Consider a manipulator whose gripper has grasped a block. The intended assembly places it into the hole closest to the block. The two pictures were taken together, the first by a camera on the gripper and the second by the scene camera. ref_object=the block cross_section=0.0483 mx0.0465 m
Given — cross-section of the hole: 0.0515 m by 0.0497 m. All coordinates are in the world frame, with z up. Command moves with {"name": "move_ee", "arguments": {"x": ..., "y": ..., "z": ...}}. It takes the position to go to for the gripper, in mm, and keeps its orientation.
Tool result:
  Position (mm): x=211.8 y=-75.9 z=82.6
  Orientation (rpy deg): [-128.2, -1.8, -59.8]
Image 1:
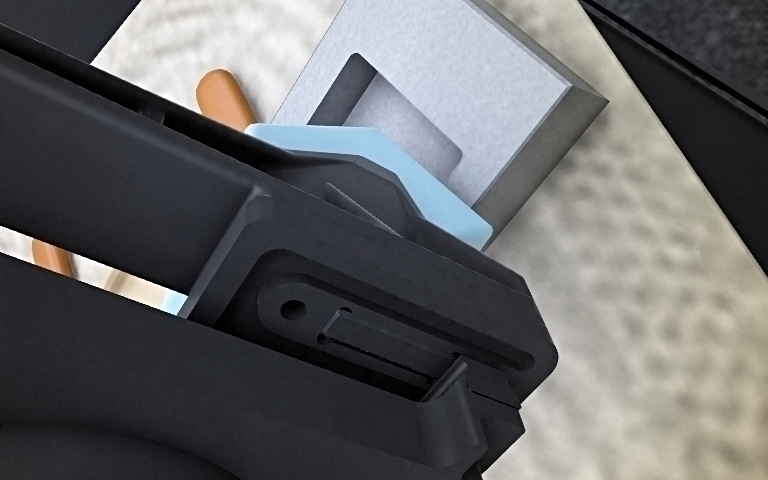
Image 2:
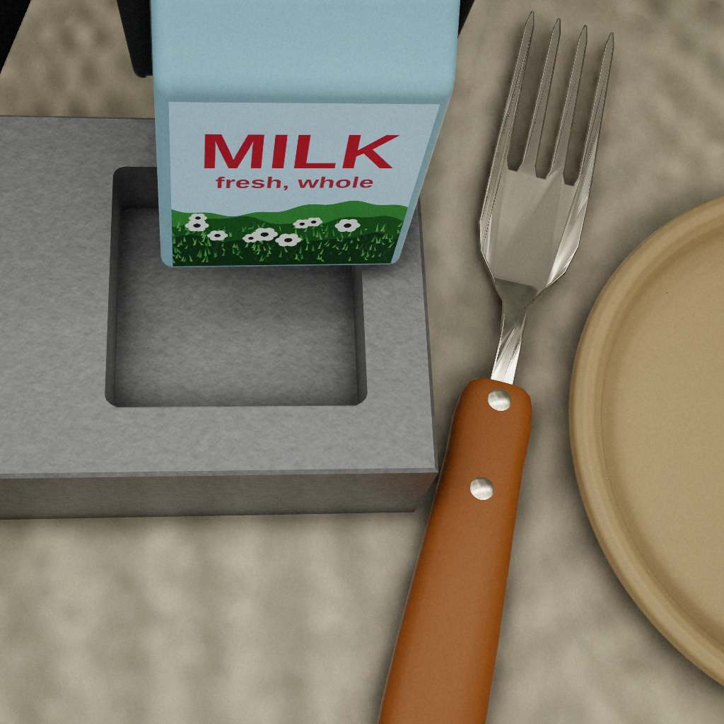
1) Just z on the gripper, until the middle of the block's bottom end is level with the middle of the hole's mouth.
{"name": "move_ee", "arguments": {"x": 211.8, "y": -75.9, "z": 79.6}}
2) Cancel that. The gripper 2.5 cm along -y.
{"name": "move_ee", "arguments": {"x": 211.8, "y": -100.9, "z": 82.6}}
